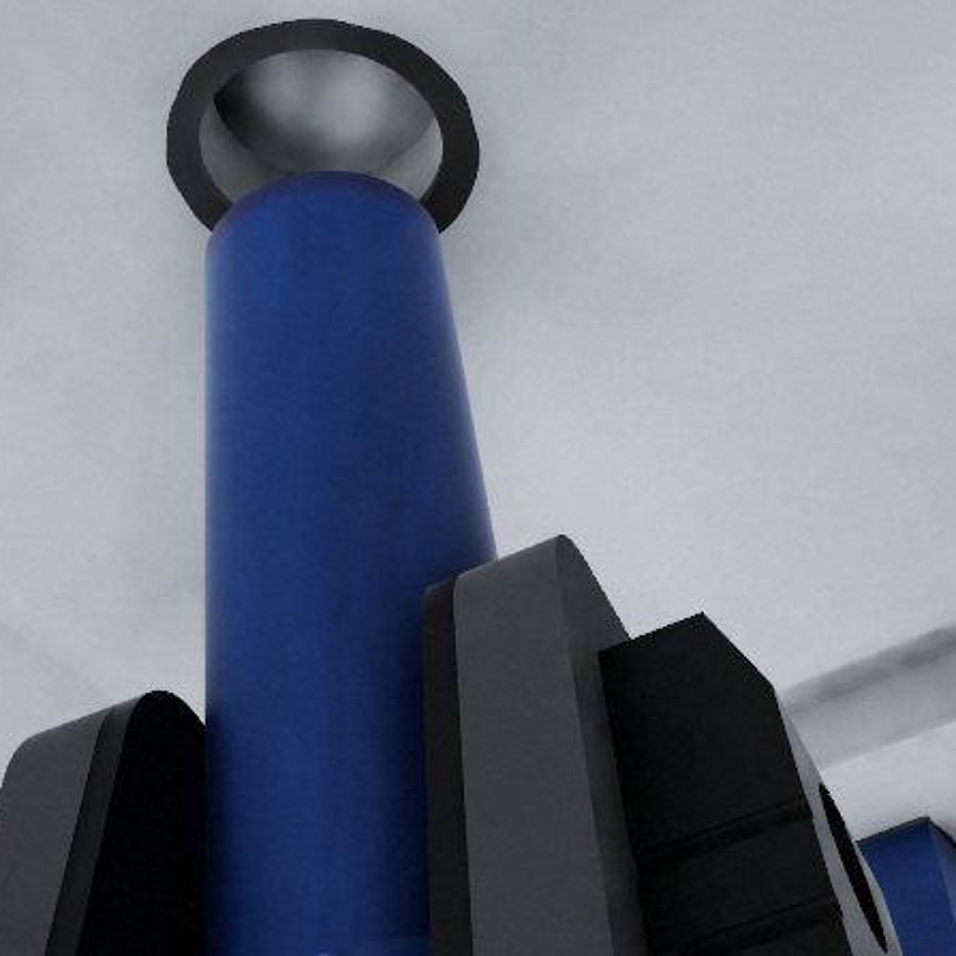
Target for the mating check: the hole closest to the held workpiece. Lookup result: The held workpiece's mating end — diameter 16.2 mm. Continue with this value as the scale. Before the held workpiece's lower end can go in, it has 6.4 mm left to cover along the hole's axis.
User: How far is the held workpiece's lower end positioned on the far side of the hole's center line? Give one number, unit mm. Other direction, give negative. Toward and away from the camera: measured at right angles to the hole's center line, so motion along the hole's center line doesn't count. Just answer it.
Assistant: 4.1
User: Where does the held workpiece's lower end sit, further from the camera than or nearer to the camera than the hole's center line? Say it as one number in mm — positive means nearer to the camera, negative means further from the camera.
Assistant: -4.1
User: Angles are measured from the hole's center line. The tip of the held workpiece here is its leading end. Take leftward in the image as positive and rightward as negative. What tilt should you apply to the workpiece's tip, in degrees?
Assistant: -7°
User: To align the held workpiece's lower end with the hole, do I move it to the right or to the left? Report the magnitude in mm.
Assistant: left, 0.8 mm
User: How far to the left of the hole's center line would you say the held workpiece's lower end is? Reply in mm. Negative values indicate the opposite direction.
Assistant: -0.8
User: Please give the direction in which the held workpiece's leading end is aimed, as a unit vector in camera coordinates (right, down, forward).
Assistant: [-0.13, -0.62, 0.78]
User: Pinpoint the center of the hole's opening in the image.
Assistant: (320, 151)
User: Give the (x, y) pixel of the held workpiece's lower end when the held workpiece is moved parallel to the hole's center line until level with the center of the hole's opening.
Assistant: (327, 198)
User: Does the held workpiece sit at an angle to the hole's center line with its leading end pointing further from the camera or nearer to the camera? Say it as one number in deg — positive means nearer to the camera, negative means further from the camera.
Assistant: 1
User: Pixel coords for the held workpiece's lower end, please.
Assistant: (323, 257)
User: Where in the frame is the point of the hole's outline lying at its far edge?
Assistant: (313, 244)
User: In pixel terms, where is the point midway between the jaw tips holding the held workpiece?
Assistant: (378, 875)
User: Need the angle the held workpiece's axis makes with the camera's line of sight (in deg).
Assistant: 43 degrees
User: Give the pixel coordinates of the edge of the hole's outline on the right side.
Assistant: (442, 160)
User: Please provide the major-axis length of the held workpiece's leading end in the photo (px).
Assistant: 237 px
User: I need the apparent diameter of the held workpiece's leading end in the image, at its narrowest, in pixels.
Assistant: 173 px
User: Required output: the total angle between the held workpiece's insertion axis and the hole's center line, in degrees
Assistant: 7 degrees
